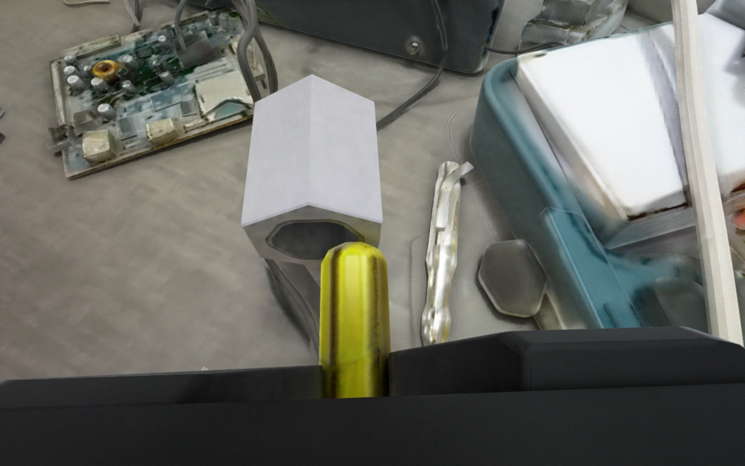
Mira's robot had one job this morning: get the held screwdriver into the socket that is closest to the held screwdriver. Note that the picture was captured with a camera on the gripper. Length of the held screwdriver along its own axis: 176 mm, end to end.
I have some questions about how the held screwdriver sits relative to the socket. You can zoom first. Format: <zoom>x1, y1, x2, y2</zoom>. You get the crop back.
<zoom>180, 140, 490, 450</zoom>
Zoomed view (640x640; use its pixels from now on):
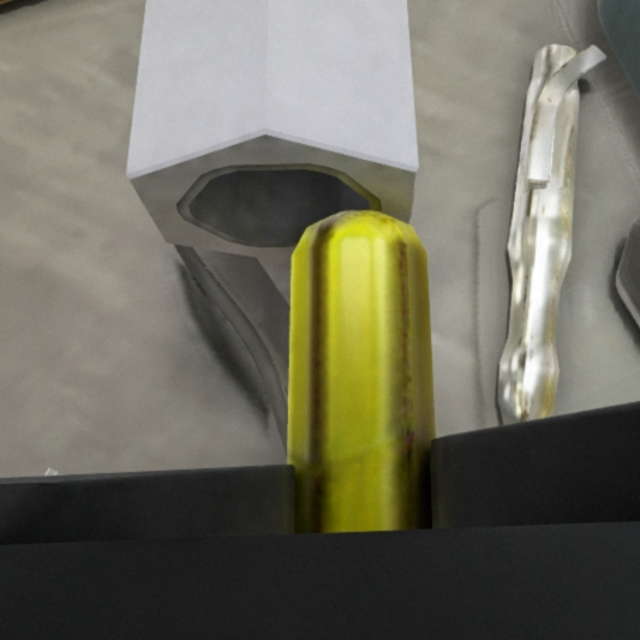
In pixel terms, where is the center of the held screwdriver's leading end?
(357, 215)
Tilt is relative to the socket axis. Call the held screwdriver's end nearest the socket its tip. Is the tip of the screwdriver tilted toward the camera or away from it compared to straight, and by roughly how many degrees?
Toward the camera, 13°
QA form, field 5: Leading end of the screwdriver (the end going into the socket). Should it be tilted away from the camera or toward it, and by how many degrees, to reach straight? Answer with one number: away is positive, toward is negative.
13°
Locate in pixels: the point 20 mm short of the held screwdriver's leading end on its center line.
(361, 356)
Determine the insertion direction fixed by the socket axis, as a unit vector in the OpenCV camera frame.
[-0.05, -0.90, 0.44]
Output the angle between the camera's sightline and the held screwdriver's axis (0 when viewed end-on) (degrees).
79
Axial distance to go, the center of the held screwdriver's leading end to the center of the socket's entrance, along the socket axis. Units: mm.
1 mm
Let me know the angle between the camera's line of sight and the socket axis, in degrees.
65
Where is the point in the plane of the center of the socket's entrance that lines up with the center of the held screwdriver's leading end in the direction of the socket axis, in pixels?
(357, 208)
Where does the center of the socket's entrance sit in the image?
(281, 210)
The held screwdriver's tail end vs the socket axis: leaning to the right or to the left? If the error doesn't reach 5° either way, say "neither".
neither
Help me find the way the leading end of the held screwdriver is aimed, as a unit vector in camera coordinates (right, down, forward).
[-0.04, -0.97, 0.22]
